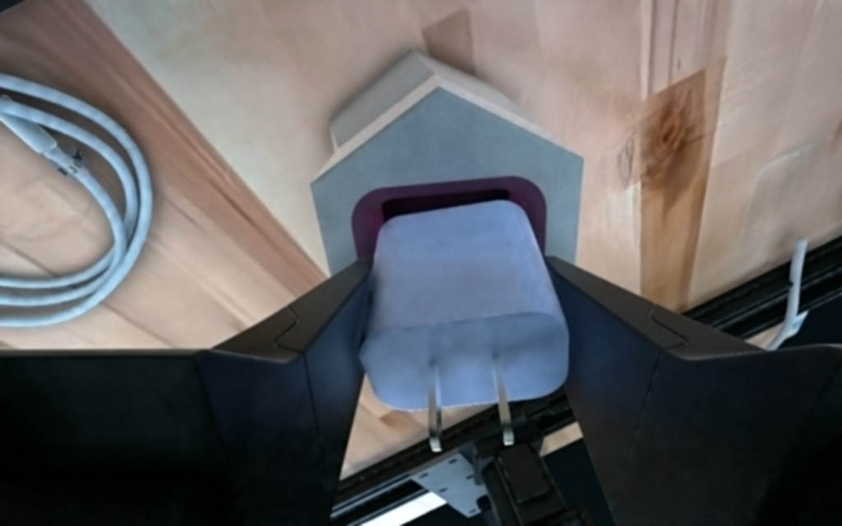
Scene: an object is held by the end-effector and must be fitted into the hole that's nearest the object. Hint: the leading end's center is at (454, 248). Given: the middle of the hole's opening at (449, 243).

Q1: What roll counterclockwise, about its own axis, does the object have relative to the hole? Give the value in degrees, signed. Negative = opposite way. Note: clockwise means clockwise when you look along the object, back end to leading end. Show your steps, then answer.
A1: Across its leading end, its midline runs from (383, 258) to (528, 237)
Matched to the hole, that would run from (382, 253) to (528, 242)
So it's rolled about 5° counterclockwise
Answer: 5

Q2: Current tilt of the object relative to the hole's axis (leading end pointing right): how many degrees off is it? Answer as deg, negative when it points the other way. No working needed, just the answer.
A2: 2

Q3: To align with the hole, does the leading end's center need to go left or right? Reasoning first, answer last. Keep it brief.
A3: Leading end at (454, 248), hole at (449, 243)
Gap along the axis ≈ 3.7 mm
Pushed straight in, it lands at (453, 242)
Its miss has a component of 3.8 px right
Scale that way ≈ 3.41 px/mm
Offset = 3.8 / 3.41 = 1.1 mm
Answer: left

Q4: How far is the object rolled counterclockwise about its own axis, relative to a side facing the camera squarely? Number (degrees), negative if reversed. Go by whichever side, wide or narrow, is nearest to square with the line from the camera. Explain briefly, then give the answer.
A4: Across its leading end, its midline runs from (383, 258) to (528, 237)
Square to the camera, that would run from (382, 254) to (528, 241)
So it's rolled about 4° counterclockwise
Answer: 4

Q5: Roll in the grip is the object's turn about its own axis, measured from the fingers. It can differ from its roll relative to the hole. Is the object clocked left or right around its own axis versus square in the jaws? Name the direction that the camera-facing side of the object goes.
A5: left

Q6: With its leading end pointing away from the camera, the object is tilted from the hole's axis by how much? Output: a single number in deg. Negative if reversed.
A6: -9

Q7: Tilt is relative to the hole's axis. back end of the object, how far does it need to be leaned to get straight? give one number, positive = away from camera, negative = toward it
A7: -9°
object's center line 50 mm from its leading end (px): (467, 396)
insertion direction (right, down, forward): [0.01, -0.46, 0.89]
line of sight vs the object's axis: 35°
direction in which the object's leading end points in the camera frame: [0.01, -0.60, 0.80]
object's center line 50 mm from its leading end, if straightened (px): (471, 367)
